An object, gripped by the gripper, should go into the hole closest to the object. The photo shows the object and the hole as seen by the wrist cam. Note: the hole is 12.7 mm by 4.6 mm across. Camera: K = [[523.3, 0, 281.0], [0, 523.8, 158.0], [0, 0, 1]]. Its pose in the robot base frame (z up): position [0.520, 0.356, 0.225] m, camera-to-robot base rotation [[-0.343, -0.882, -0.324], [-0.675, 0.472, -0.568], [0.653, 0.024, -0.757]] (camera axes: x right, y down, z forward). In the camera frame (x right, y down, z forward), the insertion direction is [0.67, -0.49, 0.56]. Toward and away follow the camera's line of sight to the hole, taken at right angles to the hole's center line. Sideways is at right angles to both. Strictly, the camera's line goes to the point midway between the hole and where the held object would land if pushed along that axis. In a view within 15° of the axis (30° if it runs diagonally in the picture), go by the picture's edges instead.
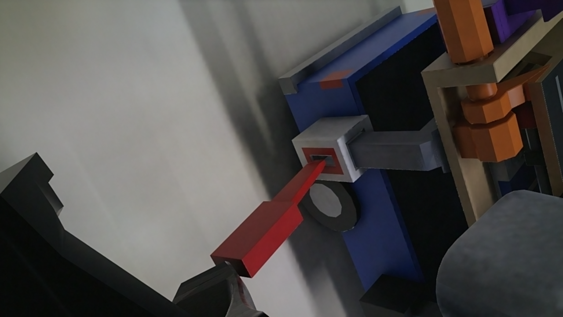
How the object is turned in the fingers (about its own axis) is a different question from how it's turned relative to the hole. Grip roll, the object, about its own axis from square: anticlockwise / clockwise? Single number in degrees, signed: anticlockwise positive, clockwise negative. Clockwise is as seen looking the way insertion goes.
-3
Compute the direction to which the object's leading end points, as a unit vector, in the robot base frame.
[0.08, -0.99, -0.12]
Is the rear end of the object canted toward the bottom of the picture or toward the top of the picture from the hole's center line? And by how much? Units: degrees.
6° down
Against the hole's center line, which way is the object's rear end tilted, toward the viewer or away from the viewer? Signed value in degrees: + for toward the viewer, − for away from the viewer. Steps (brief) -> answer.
Leading end at (320, 161)
50 mm back along its center line: (256, 229)
If it were straight, that would be at (243, 222)
The difference has a component of 4.8 px toward the viewer
At about 1.12 px/mm, that's 4.8 / 1.12 = 4.3 mm
Its rear end leans asin(4.3 / 50) = 5° that way, so its leading end points away from the viewer
=> +5
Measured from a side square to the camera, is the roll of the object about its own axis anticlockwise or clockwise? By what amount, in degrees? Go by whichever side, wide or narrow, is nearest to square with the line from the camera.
33° clockwise
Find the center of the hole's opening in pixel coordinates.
(322, 160)
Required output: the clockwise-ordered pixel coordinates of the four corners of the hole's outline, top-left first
(310, 155), (331, 156), (334, 166), (314, 165)
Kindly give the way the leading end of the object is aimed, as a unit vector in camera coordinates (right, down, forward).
[0.56, -0.54, 0.63]
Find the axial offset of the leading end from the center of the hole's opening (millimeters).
1.3
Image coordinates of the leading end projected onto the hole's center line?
(320, 162)
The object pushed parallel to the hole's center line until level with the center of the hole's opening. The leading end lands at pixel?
(322, 160)
